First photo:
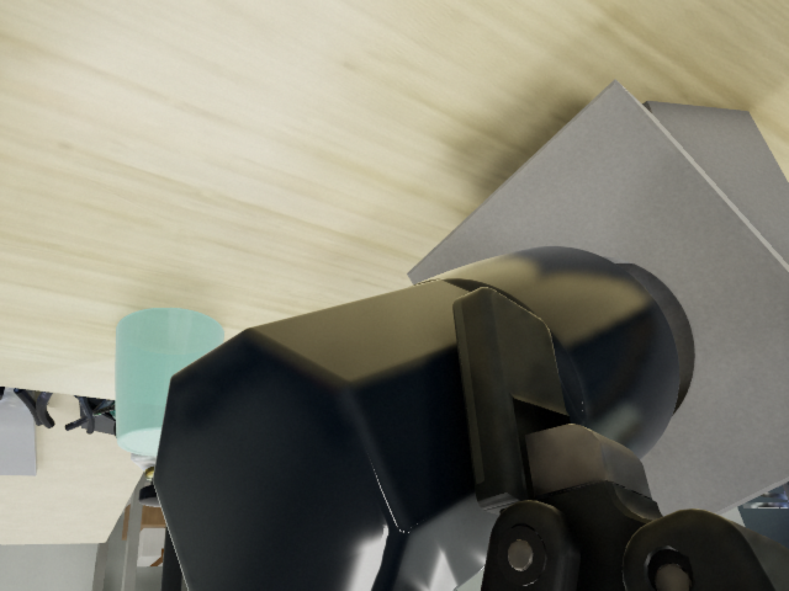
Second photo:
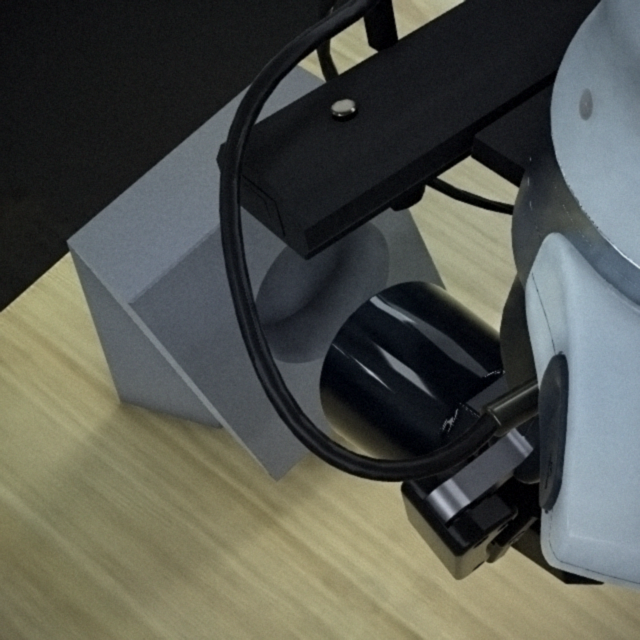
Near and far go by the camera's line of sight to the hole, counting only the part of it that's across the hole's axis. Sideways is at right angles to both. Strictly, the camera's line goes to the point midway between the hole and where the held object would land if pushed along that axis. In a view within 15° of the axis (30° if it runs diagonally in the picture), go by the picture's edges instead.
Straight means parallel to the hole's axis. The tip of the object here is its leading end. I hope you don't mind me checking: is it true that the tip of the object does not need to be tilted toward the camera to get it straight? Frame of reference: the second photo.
No
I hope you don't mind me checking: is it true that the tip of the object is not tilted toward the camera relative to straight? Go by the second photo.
Yes
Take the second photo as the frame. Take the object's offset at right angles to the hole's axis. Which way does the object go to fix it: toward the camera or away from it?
Away from the camera, 8.9 mm.
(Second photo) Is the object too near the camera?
Yes
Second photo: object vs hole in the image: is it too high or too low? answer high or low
low
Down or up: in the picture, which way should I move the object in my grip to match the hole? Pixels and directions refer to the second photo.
up
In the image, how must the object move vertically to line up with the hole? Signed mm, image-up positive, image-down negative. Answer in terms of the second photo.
+5.2 mm
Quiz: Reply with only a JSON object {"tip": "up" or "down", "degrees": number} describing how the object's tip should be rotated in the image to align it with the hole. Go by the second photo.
{"tip": "up", "degrees": 3}
